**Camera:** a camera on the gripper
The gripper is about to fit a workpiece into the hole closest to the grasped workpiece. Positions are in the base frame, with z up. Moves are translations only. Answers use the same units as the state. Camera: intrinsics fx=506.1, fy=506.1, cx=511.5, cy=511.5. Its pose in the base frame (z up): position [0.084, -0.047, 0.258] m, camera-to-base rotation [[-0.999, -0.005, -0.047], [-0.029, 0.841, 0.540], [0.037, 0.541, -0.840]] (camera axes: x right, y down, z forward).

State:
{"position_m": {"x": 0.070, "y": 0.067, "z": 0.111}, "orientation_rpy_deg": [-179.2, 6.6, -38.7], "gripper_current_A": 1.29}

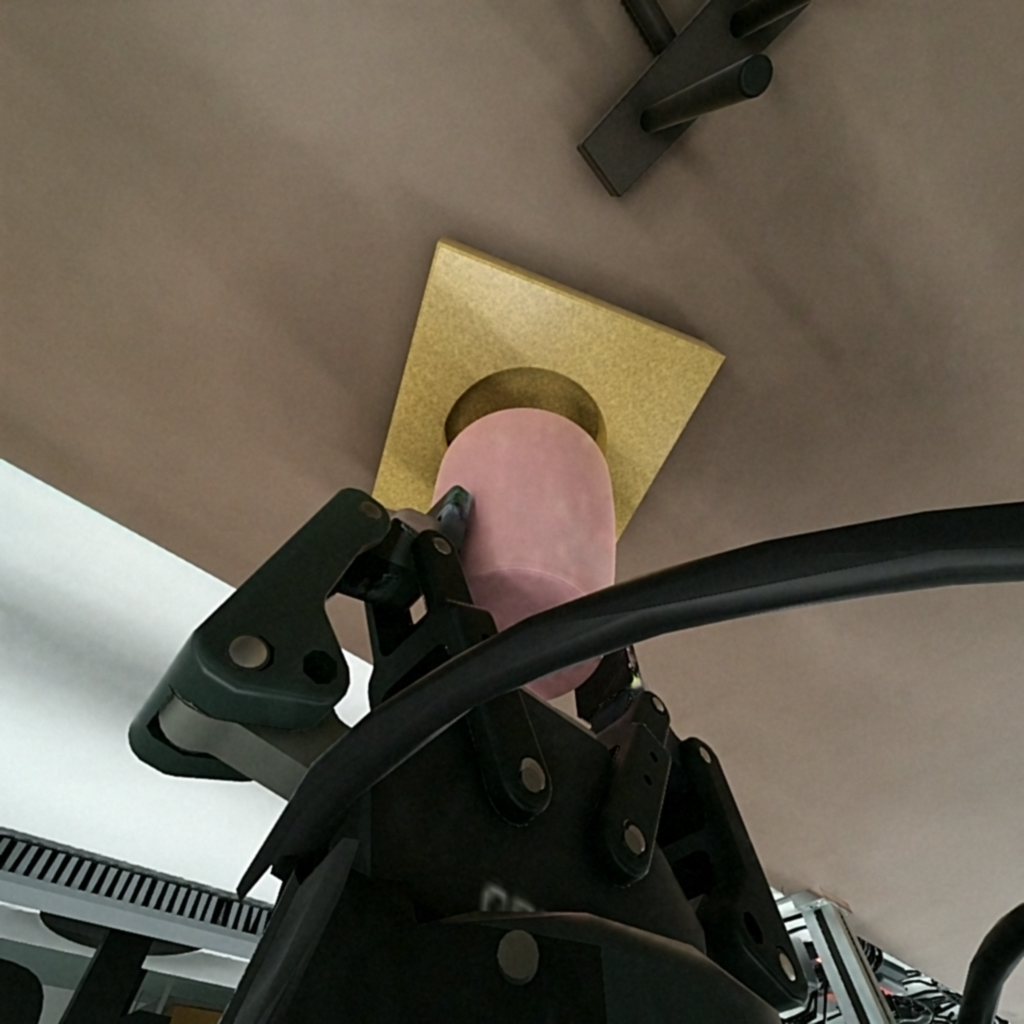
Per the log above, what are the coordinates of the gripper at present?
{"x": 0.070, "y": 0.067, "z": 0.111}
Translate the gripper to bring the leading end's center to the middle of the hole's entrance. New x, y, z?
{"x": 0.069, "y": 0.056, "z": 0.088}
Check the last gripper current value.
1.29 A
